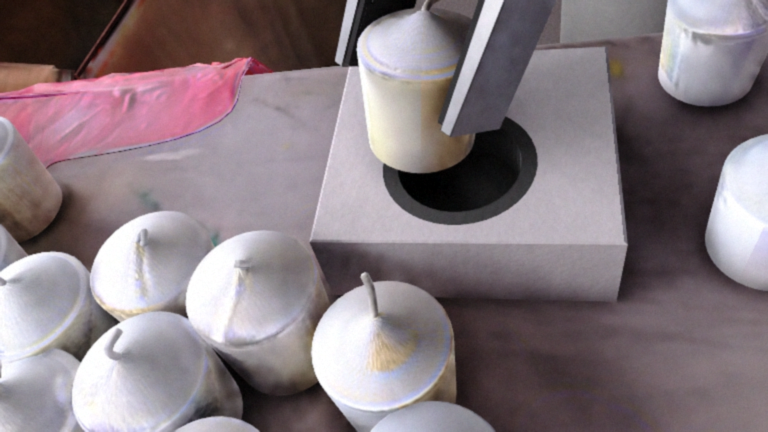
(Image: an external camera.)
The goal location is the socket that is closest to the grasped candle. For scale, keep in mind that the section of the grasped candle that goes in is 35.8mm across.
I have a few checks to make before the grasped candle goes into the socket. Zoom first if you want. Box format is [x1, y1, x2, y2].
[250, 0, 540, 290]
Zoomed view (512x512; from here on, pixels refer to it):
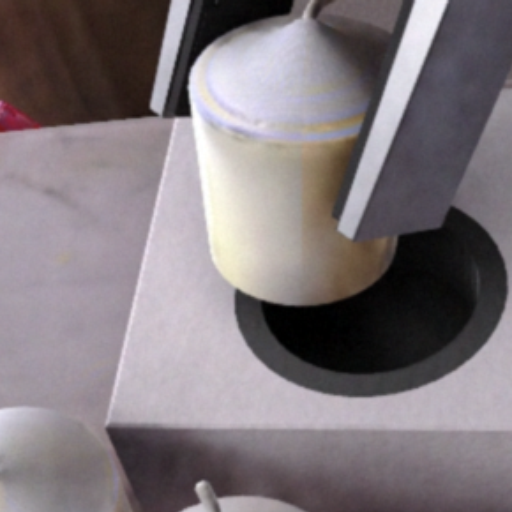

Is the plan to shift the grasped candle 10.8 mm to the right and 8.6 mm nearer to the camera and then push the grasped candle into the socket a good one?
Not yet. Tilt the grasped candle's upper end 7.1° to the left and 5.2° nearer to the camera, pivoting on its lower end. Then make that move, and push it straight in.

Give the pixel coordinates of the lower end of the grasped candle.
(302, 249)

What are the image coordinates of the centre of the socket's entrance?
(368, 287)

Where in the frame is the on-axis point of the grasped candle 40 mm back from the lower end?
(300, 61)

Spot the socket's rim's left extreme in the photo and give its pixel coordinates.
(261, 304)

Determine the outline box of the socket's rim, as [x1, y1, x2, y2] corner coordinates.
[261, 208, 479, 373]

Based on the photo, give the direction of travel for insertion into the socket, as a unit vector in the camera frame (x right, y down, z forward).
[0.17, 0.60, 0.79]

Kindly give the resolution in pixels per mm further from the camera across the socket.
4.1

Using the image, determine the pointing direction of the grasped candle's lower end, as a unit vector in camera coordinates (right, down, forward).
[0.05, 0.68, 0.73]

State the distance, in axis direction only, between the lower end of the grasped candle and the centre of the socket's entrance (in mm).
3.6 mm

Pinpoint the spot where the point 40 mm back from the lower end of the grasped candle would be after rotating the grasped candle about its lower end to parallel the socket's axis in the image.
(271, 78)

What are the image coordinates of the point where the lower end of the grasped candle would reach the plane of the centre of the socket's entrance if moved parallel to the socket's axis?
(305, 262)

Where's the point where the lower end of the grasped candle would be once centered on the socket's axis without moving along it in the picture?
(366, 274)

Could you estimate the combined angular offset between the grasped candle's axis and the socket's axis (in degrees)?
8.8°
